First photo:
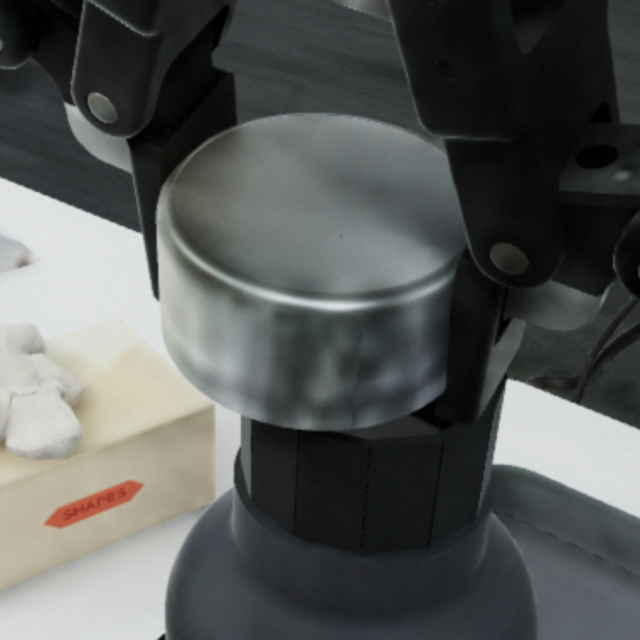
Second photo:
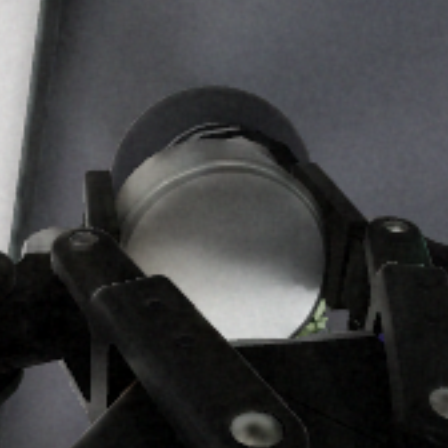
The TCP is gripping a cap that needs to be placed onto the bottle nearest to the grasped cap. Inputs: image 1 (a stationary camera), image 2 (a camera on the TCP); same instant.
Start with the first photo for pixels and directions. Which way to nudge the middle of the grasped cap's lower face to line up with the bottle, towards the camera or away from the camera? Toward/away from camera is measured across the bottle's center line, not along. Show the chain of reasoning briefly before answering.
Leading end at [316, 320], bottle at [374, 366]
Gap along the axis ≈ 8.8 mm
Pushed straight on, it lands at [314, 365]
Its miss has a component of 3.6 px towards the camera
Scale that way ≈ 3.36 px/mm
Offset = 3.6 / 3.36 = 1.1 mm
Answer: away
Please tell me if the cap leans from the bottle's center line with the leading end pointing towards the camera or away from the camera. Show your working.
Leading end at [316, 320]
20 mm back along its center line: [323, 219]
If it were straight, that would be at [322, 207]
The difference has a component of 9.6 px towards the camera
At about 3.02 px/mm, that's 9.6 / 3.02 = 3.2 mm
Its rear end leans asin(3.2 / 20) = 9° that way, so its leading end points away from the camera
Answer: away
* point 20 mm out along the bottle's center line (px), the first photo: [384, 260]
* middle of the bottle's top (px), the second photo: [236, 212]
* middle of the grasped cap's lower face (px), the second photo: [206, 238]
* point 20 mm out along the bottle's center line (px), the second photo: [248, 225]
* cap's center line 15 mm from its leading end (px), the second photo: [217, 259]
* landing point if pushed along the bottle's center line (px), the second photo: [202, 232]
